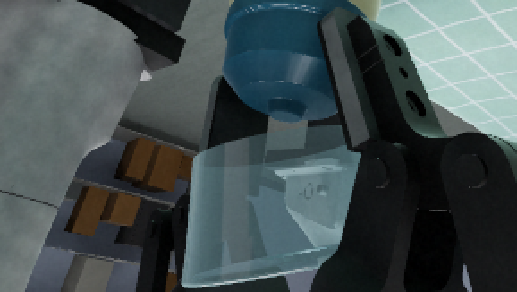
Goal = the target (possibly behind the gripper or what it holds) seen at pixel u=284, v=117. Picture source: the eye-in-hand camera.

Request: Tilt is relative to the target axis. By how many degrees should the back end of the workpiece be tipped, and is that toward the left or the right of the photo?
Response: 18°, toward the left.
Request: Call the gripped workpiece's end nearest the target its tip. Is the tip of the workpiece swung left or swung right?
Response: It's swung left.
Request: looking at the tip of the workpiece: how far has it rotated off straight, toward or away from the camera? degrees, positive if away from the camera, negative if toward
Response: -5°
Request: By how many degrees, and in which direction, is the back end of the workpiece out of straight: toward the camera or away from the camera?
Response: 5°, away from the camera
